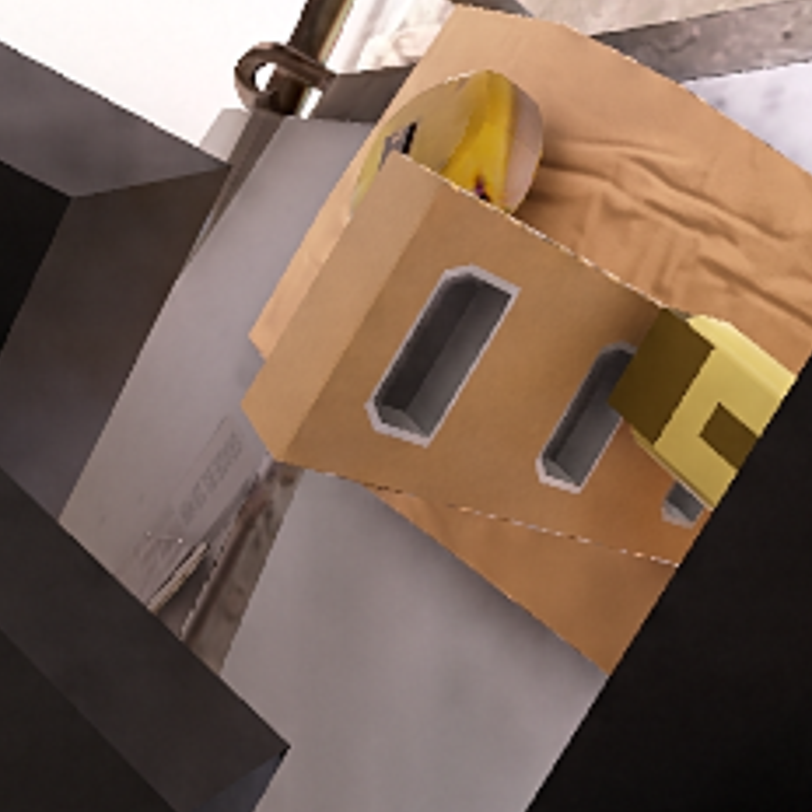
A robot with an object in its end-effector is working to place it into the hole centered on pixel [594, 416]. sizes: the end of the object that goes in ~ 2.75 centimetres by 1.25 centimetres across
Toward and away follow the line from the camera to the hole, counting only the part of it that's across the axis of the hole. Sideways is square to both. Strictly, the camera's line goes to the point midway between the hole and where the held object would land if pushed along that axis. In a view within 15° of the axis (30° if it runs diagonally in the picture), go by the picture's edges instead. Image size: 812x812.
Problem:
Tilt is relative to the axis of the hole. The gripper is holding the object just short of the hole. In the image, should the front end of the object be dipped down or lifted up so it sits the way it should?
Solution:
down
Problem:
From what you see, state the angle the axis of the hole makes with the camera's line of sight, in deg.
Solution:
45 deg
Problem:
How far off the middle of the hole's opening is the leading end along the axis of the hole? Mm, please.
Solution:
4 mm
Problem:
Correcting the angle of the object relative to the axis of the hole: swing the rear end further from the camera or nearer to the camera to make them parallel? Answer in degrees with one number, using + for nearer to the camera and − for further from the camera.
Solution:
9
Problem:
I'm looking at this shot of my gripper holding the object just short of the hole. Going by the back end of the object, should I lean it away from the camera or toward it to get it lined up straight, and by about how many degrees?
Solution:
Toward the camera, 9°
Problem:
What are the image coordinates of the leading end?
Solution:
(654,358)
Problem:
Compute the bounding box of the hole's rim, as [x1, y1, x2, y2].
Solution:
[542, 350, 647, 486]
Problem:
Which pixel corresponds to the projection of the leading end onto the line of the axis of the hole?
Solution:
(606,426)
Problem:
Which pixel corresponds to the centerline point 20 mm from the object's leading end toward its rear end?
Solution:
(721,417)
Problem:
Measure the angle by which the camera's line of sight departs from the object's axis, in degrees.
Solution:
55 deg
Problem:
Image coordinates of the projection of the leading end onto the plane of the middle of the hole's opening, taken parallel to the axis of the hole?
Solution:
(641,350)
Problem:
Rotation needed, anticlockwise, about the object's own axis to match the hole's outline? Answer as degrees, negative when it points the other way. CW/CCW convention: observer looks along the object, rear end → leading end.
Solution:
-7
